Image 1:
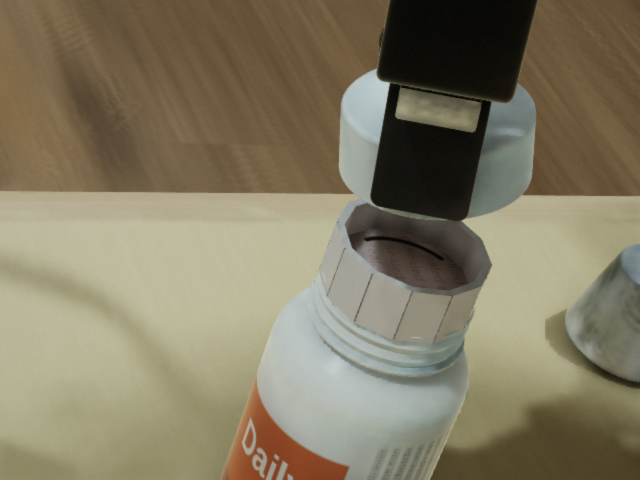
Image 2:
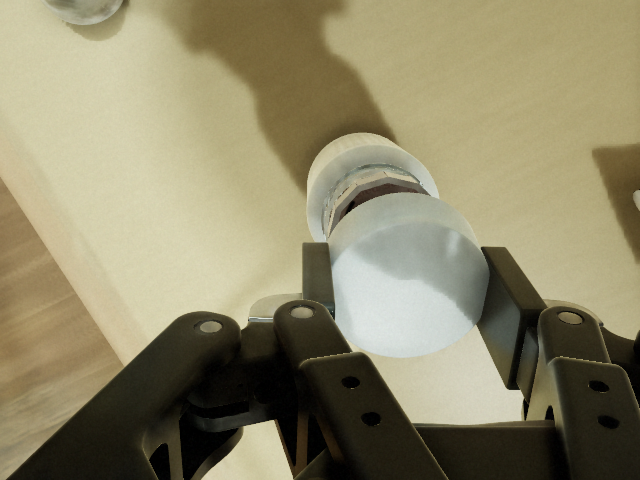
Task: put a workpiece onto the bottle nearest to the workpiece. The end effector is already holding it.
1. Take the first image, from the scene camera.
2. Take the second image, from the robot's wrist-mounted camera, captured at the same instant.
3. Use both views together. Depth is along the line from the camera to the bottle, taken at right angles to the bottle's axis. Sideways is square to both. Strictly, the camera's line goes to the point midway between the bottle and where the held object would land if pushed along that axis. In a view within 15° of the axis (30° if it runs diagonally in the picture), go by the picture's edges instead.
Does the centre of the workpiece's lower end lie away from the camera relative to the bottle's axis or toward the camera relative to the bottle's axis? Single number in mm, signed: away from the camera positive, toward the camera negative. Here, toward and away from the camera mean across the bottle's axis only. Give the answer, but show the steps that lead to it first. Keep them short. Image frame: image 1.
Image 1: leading end at (435, 168), bottle at (414, 243)
Image 2: leading end at (400, 261), bottle at (388, 236)
Let g be the gap along the axis, d the offset away from image 1's camera, and s the offset to the right in image 1
s ≈ -1.9 mm
In image 1 it looks 17.7 mm out along the axis: 0.83 g + 0.55 d = 17.7
In image 2 it looks -0.5 mm across the axis (right is positive): -0.8 d + 0.61 s = -0.5
Solving: g = 21.9 mm, d = -0.8 mm
=> -0.8
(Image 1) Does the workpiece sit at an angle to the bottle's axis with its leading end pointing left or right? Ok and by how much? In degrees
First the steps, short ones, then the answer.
Leading end at (435, 168)
10 mm back along its center line: (437, 130)
If it were straight, that would be at (448, 133)
The difference has a component of 11.8 px left
At about 4.42 px/mm, that's 11.8 / 4.42 = 2.7 mm
Its rear end leans asin(2.7 / 10) = 16° that way, so its leading end points right
=> 16° right
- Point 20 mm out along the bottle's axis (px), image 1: (441, 175)
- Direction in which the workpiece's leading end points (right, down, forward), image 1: [-0.01, 0.83, 0.55]
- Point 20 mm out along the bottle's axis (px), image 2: (397, 253)
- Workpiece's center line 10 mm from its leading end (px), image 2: (404, 280)
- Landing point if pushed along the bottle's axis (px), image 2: (389, 242)
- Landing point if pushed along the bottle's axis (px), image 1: (406, 242)
